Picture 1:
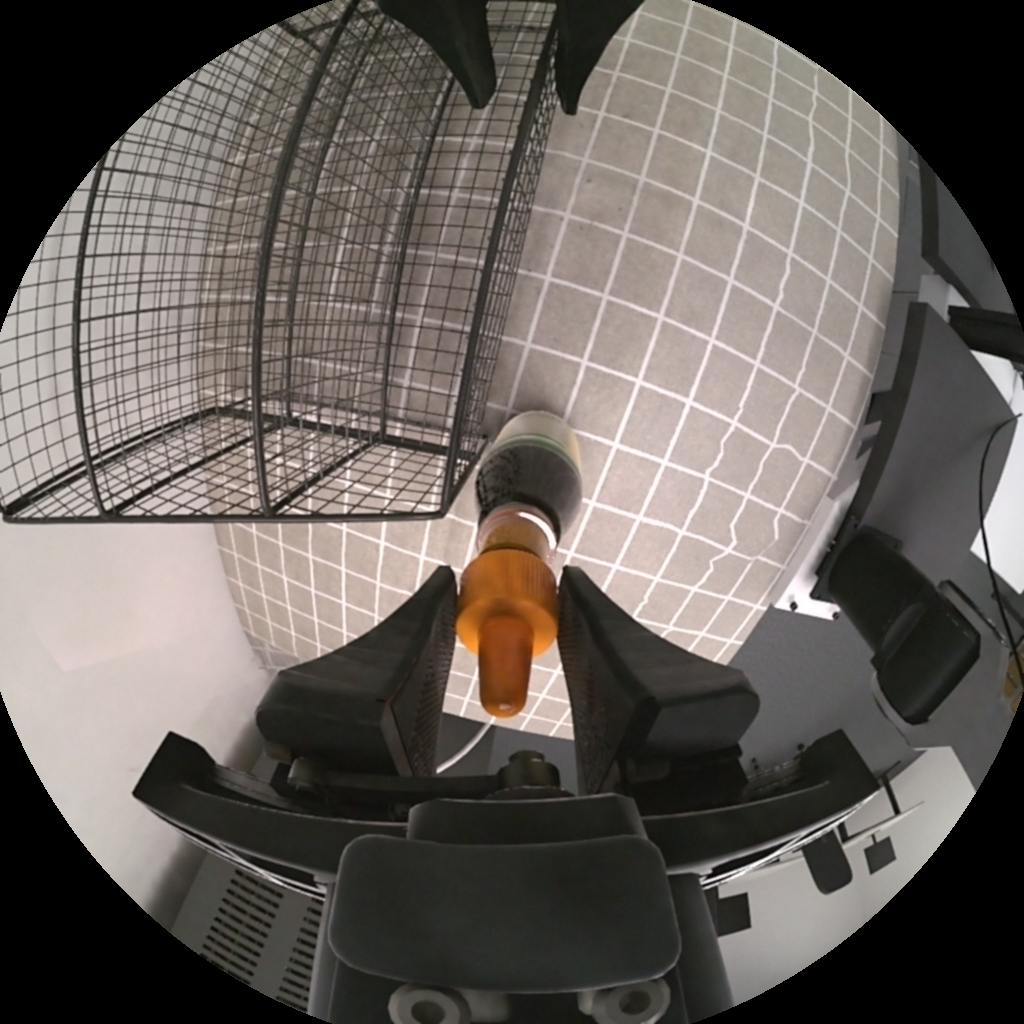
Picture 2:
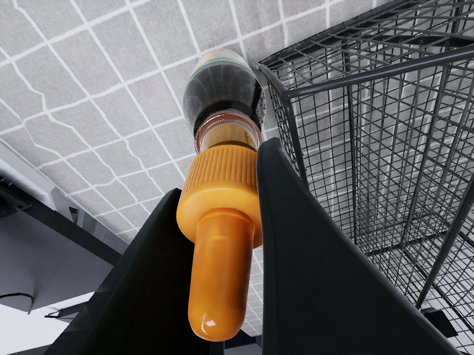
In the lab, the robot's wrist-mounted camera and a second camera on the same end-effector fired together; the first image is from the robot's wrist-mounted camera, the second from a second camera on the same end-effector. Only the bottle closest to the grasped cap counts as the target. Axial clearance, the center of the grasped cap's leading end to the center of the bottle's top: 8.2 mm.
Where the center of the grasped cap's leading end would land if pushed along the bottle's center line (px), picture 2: (229, 169)
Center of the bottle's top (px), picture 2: (230, 168)
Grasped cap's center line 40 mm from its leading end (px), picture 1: (502, 693)
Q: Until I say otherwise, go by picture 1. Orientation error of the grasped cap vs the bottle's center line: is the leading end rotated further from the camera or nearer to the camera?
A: Nearer
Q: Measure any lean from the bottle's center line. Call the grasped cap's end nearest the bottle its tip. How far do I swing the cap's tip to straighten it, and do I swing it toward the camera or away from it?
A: 3°, away from the camera
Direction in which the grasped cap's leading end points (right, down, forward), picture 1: [0.03, -0.51, 0.86]
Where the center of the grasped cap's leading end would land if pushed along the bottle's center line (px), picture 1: (511, 573)
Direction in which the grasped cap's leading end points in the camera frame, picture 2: [0.04, -0.61, 0.79]
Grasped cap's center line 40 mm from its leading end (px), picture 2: (218, 302)
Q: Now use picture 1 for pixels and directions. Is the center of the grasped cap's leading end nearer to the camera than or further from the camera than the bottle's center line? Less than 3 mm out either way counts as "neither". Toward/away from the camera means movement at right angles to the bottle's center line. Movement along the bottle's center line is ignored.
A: neither
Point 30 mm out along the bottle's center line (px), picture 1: (495, 635)
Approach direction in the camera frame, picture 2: [-0.08, -0.61, 0.79]
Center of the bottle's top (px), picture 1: (509, 573)
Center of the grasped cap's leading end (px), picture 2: (230, 182)
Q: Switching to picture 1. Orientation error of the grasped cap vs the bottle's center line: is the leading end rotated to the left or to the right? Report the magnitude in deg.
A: Left, 6°
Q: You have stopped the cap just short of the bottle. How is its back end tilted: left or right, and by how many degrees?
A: Right, 6°
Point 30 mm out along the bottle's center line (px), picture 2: (236, 230)
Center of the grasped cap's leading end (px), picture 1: (508, 587)
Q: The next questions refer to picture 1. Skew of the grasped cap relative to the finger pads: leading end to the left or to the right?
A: Right
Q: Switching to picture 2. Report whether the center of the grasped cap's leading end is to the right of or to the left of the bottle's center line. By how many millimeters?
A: Left, 0.4 mm
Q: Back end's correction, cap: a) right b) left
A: a
